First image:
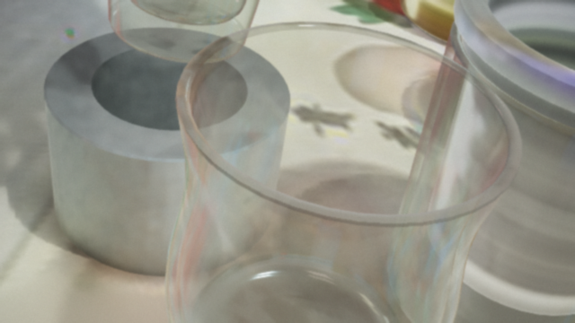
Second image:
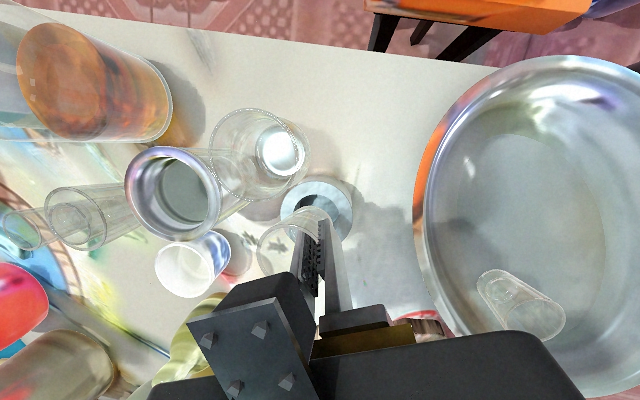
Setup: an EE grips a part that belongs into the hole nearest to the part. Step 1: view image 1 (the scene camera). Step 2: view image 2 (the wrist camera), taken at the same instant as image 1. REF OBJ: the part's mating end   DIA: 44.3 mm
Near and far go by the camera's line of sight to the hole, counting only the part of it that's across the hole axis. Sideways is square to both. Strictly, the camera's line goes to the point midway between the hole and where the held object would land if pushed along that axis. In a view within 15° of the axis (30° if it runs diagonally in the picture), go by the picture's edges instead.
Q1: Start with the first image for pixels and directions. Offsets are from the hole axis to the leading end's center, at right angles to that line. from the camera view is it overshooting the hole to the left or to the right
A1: to the right
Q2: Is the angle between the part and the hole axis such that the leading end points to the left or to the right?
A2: Left
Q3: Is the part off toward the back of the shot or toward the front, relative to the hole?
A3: Toward the back
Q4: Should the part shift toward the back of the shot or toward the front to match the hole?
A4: Toward the front
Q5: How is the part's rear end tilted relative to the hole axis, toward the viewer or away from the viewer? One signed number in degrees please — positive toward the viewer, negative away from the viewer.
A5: -1
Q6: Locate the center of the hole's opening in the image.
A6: [171, 84]
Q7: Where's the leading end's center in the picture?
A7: [177, 30]
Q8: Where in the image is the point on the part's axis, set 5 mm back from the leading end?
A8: [180, 14]
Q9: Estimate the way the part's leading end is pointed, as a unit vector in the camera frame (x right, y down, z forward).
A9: [-0.23, 0.78, 0.58]
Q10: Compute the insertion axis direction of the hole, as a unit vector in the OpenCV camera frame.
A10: [-0.13, 0.78, 0.61]
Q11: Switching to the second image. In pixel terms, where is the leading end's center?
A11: [312, 225]
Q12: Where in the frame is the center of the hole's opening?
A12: [315, 217]
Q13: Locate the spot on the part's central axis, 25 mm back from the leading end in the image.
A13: [304, 238]
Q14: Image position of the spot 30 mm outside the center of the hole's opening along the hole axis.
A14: [311, 229]
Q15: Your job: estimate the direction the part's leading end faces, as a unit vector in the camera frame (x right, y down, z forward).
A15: [0.21, -0.27, 0.94]
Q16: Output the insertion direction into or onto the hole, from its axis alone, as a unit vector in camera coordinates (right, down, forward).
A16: [0.11, -0.25, 0.96]
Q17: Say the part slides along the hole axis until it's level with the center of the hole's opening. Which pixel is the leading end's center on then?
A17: [314, 219]
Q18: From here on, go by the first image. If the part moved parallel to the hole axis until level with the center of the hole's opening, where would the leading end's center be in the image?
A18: [175, 81]
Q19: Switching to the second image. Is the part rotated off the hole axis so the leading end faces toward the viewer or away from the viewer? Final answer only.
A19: Toward
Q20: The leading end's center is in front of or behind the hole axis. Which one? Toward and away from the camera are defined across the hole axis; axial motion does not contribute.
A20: Behind
